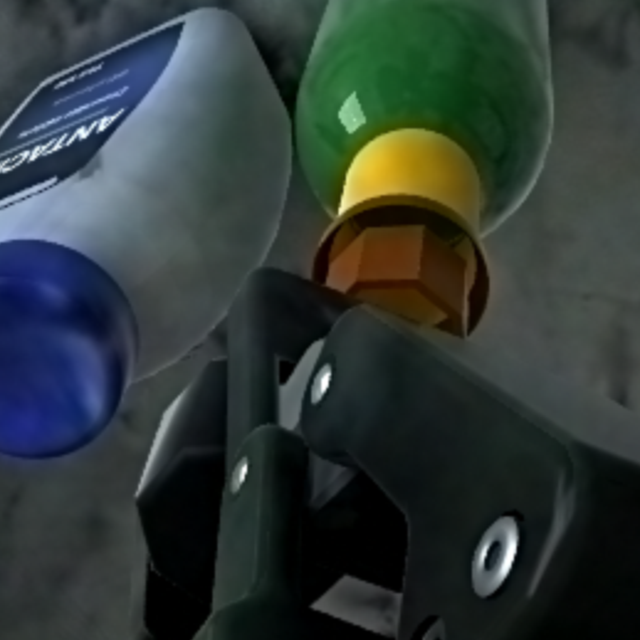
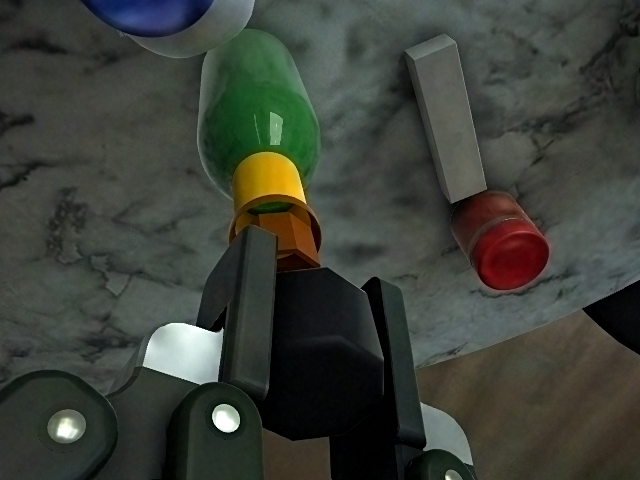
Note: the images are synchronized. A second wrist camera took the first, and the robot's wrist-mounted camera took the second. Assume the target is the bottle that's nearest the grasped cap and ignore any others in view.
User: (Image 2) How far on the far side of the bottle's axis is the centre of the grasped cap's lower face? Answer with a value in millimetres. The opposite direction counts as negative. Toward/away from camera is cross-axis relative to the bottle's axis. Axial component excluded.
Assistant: -13
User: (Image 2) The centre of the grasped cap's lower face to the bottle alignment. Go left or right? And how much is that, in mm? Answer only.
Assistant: 4 mm left
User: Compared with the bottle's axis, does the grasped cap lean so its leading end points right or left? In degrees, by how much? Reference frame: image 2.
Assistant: 3° right
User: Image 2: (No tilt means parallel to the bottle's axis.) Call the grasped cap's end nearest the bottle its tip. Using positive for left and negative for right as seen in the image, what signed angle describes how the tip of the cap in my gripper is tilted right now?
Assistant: -3°
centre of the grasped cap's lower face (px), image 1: [269, 433]
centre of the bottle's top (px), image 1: [391, 344]
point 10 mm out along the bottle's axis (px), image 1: [386, 379]
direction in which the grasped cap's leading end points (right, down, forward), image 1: [0.19, -0.53, 0.83]
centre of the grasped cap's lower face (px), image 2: [305, 314]
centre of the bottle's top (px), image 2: [282, 281]
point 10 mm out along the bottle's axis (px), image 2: [286, 307]
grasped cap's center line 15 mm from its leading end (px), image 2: [311, 369]
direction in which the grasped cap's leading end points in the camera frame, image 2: [-0.09, -0.55, 0.83]
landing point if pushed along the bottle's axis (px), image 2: [290, 238]
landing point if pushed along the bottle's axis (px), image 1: [295, 329]
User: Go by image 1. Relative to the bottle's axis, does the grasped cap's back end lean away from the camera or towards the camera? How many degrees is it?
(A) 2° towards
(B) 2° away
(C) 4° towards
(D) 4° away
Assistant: D
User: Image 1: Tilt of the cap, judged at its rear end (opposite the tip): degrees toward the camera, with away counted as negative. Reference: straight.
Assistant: -4°
